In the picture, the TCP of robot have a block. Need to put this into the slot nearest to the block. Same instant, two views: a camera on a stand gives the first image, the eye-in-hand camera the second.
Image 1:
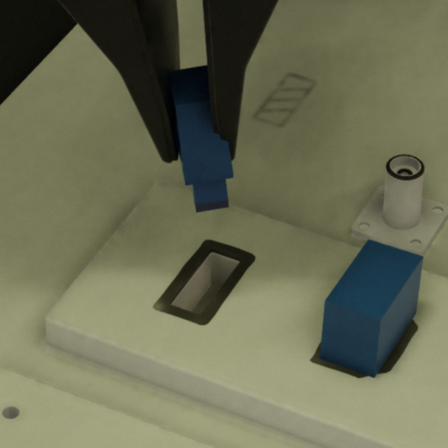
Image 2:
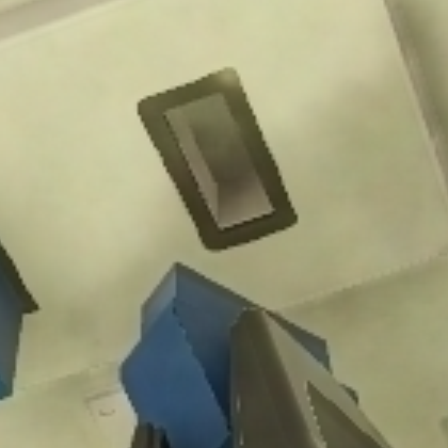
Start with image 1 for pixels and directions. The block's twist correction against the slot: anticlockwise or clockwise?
The twist correction is clockwise.
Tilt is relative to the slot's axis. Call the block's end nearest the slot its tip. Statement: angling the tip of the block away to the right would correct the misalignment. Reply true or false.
false
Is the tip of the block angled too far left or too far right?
Too far right
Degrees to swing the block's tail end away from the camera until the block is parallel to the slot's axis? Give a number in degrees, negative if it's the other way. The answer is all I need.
6
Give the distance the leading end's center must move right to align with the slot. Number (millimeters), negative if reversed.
0.0
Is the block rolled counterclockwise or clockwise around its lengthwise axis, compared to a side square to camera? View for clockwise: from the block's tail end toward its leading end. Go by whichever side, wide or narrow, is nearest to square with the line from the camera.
Counterclockwise
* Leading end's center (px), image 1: [205, 177]
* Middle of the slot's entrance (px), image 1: [205, 281]
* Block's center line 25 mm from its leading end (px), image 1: [194, 87]
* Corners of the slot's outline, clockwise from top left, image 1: [211, 248], [242, 258], [200, 315], [168, 304]
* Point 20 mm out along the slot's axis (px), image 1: [205, 209]
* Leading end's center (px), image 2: [235, 324]
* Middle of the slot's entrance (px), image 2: [220, 165]
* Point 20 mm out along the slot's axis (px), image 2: [231, 271]
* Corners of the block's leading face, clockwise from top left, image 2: [175, 260], [327, 341], [290, 384], [140, 307]
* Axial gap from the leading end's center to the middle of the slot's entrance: 28.9 mm
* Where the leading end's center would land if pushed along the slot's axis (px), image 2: [218, 164]
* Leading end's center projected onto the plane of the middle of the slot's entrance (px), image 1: [205, 282]
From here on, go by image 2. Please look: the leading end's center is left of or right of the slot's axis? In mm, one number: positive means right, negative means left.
-0.2
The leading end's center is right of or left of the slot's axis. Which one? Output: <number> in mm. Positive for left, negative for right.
0.2
